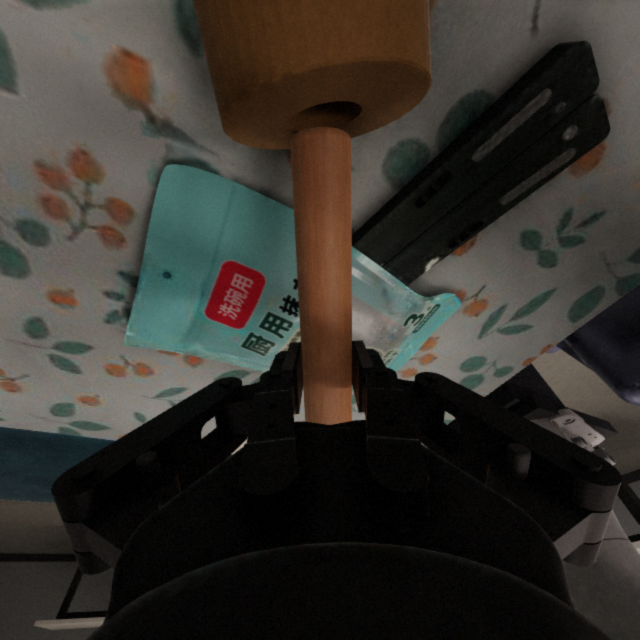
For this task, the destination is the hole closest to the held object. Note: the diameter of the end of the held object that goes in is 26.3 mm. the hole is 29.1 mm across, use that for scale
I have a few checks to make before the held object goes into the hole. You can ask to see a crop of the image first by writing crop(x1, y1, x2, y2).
crop(170, 50, 510, 390)
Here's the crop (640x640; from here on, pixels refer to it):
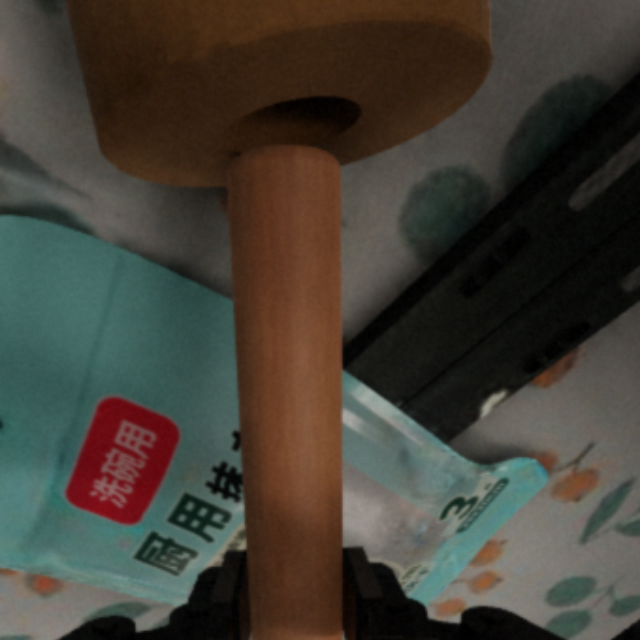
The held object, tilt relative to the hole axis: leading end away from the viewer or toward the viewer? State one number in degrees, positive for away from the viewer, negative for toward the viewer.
1
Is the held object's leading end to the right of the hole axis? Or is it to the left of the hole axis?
Left
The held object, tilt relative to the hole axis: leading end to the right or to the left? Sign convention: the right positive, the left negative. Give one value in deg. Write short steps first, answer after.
Leading end at (283, 160)
50 mm back along its center line: (289, 385)
If it were straight, that would be at (315, 382)
The difference has a component of 25.7 px to the left
At about 3.92 px/mm, that's 25.7 / 3.92 = 6.6 mm
Its rear end leans asin(6.6 / 50) = 8° that way, so its leading end points to the right
So: 8
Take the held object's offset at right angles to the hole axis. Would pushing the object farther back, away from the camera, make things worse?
Yes
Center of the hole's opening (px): (290, 128)
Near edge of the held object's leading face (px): (280, 141)
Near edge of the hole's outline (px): (287, 100)
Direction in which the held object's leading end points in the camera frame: [-0.03, -0.95, -0.30]
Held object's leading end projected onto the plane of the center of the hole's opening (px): (281, 146)
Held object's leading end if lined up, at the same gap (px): (293, 144)
